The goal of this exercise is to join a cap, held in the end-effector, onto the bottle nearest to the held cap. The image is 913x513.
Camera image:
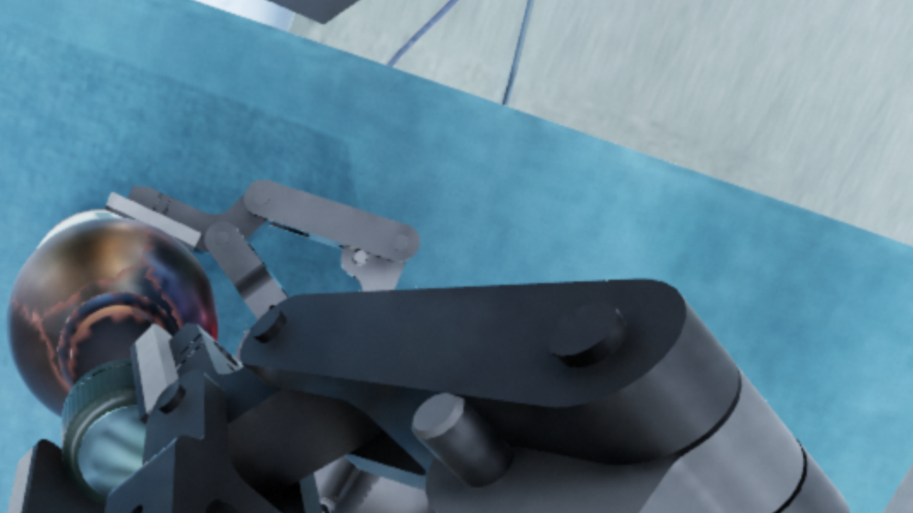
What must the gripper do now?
Tilt the cap's tail end 3 degrees left and 14 degrees up in the image, pivoting on its leading end. Shift the cap 0.71 cm up in the image. Then slide it straight on.
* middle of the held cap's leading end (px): (126, 416)
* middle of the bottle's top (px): (122, 365)
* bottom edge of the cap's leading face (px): (124, 470)
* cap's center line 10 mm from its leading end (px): (132, 440)
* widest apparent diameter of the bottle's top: 104 px
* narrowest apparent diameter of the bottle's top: 101 px
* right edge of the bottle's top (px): (174, 364)
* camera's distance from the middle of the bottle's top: 18.4 cm
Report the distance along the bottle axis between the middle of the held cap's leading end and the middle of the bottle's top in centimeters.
Can't tell exactly when looking along the axis: about 0.80 to 2.80 cm. A side view would settle it.
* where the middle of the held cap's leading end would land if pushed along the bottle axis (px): (121, 393)
